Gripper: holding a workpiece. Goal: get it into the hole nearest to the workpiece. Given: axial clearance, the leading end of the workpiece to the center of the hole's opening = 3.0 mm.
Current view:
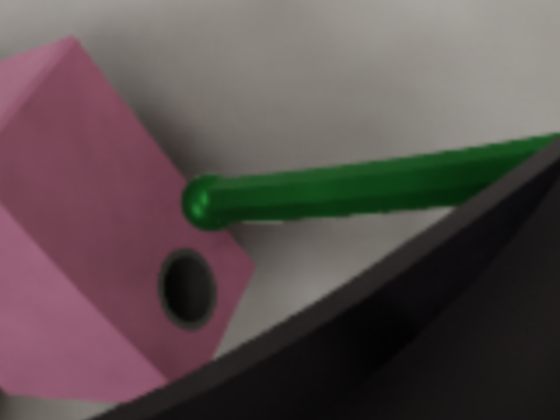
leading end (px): (190, 203)
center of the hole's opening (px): (188, 289)
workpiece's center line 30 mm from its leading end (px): (477, 176)
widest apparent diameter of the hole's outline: 67 px
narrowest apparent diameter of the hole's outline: 47 px
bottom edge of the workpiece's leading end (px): (193, 229)
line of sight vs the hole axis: 47°
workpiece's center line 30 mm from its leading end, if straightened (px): (492, 139)
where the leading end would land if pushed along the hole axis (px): (167, 207)
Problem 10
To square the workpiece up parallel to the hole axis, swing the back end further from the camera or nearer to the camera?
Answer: further
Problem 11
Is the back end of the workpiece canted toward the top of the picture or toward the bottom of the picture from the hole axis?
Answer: down
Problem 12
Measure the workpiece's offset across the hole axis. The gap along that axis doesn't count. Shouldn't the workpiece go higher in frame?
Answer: No
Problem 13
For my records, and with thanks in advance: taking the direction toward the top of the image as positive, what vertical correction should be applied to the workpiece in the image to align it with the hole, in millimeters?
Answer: -7.9 mm
